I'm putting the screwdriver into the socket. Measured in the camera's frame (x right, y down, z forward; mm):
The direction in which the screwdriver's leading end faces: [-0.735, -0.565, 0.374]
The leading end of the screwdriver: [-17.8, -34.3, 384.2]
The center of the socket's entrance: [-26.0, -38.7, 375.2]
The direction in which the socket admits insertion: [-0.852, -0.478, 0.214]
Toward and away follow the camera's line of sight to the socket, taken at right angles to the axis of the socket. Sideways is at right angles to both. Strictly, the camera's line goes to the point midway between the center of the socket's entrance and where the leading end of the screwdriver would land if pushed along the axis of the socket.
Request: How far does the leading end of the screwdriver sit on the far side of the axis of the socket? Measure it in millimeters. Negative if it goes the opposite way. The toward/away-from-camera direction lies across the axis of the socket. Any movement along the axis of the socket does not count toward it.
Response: 10.8
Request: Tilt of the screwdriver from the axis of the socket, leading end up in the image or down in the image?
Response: Up
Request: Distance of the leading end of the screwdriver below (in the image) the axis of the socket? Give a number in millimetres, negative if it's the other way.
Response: 0.5
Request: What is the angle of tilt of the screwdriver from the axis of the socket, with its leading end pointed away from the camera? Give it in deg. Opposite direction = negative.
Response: 10
